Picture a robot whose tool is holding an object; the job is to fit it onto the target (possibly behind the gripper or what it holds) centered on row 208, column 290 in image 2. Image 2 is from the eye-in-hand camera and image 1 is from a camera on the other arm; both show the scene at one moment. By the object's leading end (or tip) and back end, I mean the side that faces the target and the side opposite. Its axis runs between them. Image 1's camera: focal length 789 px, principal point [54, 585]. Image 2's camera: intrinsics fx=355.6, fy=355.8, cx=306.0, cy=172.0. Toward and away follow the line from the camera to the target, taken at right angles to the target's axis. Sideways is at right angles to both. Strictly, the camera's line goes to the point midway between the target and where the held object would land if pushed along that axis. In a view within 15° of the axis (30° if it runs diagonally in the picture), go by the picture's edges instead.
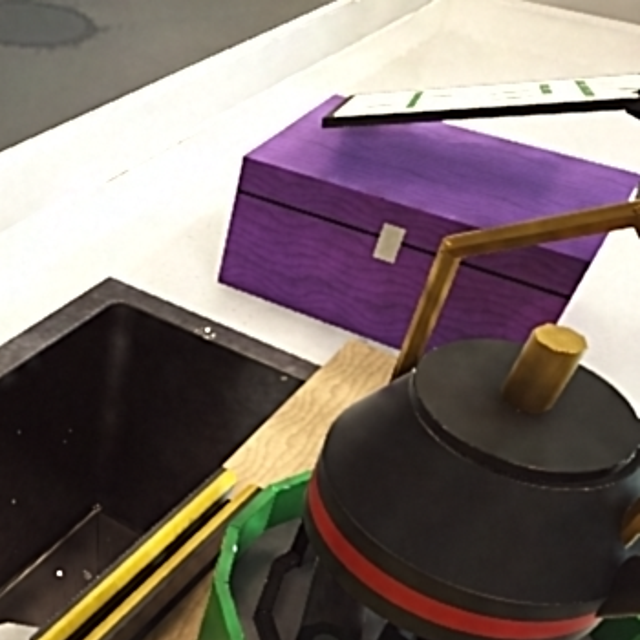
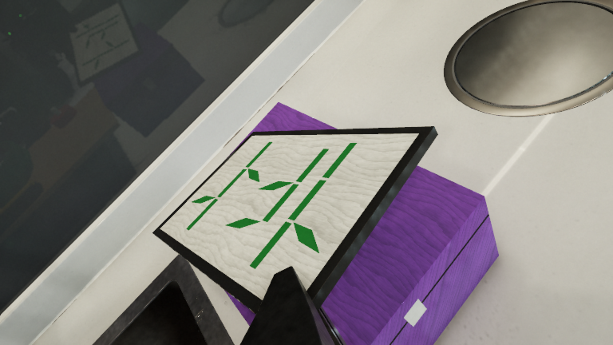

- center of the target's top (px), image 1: [443, 164]
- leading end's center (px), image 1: [494, 105]
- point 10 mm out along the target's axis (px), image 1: [449, 148]
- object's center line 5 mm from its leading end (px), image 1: [496, 96]
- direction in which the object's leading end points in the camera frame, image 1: [0.10, 0.81, 0.58]
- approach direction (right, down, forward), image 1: [-0.03, 0.64, 0.76]
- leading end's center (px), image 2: [268, 197]
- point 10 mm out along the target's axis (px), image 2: [283, 202]
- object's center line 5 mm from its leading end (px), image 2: [263, 191]
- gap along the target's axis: 41 mm
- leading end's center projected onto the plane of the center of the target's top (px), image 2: [298, 224]
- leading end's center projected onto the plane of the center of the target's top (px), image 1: [465, 174]

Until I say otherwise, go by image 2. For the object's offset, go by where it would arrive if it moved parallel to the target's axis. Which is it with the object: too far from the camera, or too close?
Too close to the camera, 17 mm.

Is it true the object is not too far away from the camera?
Yes

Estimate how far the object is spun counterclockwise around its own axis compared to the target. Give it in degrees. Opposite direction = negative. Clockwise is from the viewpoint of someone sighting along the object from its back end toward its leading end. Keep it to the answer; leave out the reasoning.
12

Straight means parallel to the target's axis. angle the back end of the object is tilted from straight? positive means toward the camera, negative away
-15°

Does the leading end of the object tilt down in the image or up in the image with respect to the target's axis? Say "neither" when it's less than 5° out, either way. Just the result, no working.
down

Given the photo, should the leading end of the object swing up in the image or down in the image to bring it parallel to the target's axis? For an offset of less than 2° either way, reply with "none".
up

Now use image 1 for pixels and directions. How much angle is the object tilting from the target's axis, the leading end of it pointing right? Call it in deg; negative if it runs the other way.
13

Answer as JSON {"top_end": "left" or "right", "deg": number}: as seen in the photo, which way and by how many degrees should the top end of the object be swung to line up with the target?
{"top_end": "right", "deg": 13}
